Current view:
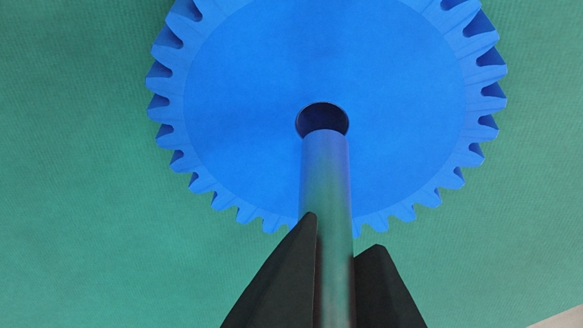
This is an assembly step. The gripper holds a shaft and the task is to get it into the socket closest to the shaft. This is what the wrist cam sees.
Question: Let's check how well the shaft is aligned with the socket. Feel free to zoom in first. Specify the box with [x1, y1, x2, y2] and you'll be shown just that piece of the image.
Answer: [170, 58, 440, 328]
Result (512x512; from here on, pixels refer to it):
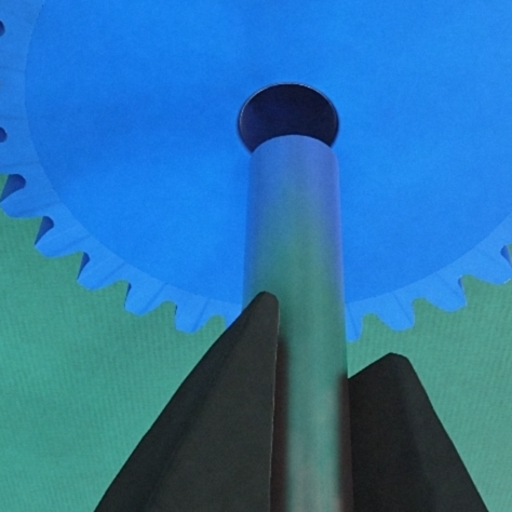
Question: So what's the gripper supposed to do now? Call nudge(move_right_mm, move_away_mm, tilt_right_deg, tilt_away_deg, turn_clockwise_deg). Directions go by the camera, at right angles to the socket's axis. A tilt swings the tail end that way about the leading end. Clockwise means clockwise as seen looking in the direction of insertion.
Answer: nudge(-0.7, 1.7, 1, -9, 0)
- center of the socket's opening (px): (287, 126)
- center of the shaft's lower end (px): (293, 164)
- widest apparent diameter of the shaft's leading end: 90 px
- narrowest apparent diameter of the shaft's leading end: 61 px
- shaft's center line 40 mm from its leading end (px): (292, 443)
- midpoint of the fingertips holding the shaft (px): (290, 396)
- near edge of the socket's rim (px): (287, 85)
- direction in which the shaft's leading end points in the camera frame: [0.05, -0.76, 0.65]
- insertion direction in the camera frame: [0.04, -0.64, 0.77]
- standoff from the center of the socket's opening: 11 mm
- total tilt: 9.5°
